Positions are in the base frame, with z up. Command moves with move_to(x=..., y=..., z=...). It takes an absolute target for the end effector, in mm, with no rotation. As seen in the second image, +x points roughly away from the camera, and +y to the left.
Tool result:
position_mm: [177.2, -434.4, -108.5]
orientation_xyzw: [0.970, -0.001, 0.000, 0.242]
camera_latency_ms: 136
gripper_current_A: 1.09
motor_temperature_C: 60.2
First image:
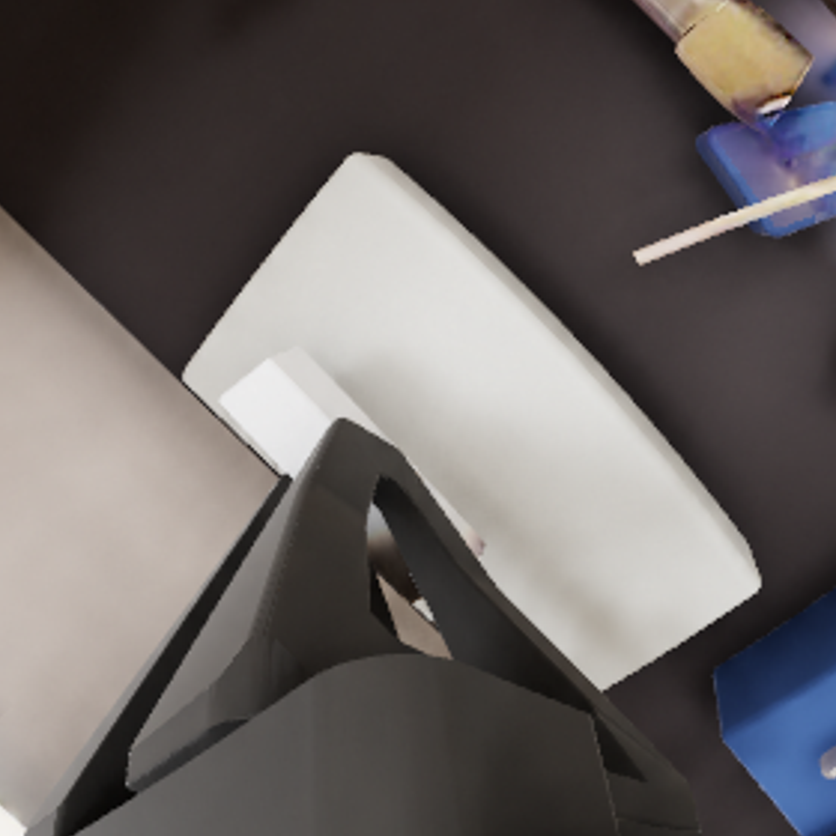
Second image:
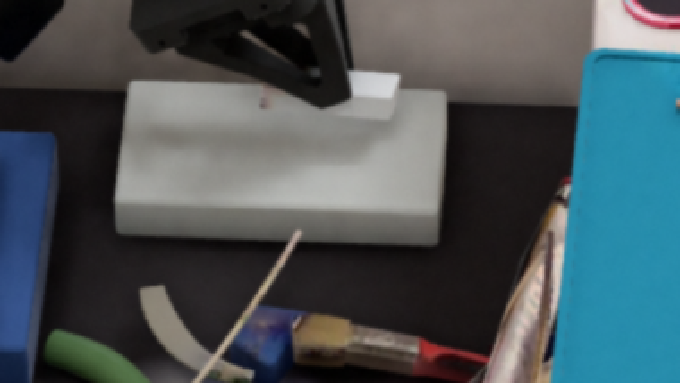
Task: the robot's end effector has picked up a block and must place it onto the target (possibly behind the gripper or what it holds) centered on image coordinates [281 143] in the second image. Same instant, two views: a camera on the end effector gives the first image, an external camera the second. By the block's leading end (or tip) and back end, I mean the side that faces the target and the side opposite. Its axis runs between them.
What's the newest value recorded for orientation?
[0.970, -0.001, 0.000, 0.242]

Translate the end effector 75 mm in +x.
move_to(x=252.2, y=-434.4, z=-108.5)
